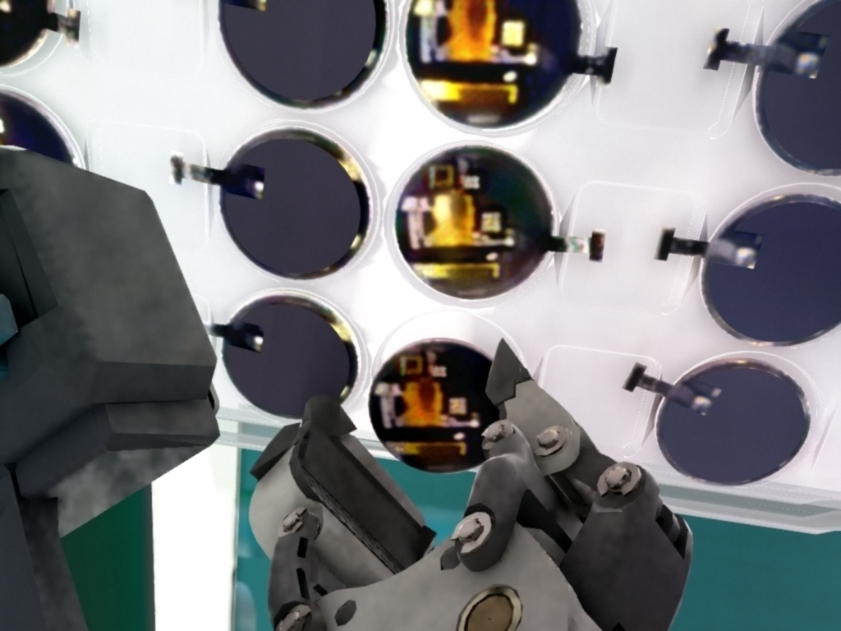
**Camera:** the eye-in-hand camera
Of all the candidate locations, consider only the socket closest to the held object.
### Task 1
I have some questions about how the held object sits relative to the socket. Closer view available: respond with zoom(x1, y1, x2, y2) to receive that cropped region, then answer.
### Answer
zoom(320, 260, 590, 530)
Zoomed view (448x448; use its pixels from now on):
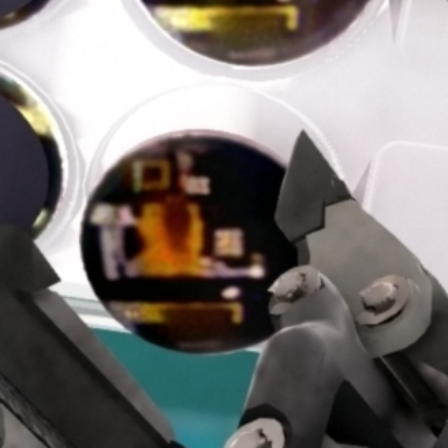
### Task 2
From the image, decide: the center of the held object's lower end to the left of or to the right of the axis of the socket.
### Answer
left
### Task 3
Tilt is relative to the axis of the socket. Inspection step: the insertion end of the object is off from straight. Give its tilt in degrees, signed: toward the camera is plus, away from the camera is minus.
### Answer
-5°
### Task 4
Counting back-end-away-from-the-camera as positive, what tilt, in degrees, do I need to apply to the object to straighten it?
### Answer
5 degrees
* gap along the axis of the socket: 6.3 mm
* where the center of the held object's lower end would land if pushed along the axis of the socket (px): (204,224)
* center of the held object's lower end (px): (201,241)
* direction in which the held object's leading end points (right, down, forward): [0.09, -0.32, 0.94]
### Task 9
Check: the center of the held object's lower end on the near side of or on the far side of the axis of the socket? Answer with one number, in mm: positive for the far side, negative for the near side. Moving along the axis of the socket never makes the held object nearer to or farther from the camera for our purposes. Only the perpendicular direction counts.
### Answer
5.0
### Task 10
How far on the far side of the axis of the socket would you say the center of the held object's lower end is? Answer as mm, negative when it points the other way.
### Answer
5.0
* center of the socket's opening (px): (215,203)
